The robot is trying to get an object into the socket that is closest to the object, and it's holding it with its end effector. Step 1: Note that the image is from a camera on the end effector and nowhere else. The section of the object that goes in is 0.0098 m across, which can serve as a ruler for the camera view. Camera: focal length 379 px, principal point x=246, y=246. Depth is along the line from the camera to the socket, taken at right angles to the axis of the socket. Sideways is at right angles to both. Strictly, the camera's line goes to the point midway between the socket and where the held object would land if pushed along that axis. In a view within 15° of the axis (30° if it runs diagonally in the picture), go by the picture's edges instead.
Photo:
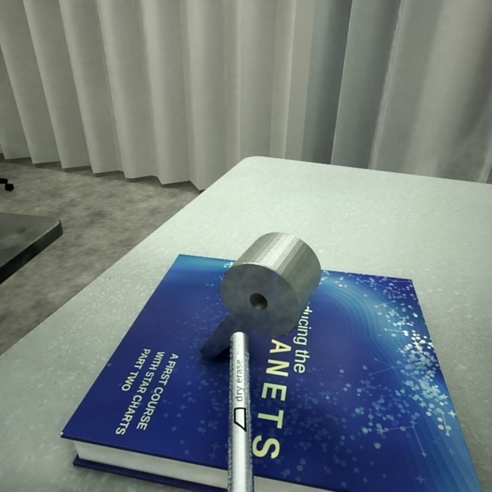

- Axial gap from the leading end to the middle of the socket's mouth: 27.5 mm
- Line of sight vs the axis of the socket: 44 deg
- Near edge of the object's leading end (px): x=243, y=331
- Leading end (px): x=239, y=338
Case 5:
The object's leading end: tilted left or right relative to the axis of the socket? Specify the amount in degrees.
24 deg left
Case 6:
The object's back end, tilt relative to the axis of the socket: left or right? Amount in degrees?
24 deg right
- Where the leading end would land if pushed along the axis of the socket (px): x=259, y=308
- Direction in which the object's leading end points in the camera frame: [-0.02, -0.50, 0.87]
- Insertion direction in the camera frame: [0.43, -0.45, 0.78]
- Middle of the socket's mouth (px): x=258, y=301
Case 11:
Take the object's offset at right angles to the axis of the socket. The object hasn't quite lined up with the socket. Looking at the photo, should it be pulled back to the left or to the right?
It should be pulled back to the left.
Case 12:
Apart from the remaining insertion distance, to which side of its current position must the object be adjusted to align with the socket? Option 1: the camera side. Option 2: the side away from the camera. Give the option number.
1
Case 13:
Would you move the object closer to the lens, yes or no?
Yes
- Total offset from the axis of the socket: 5.2 mm
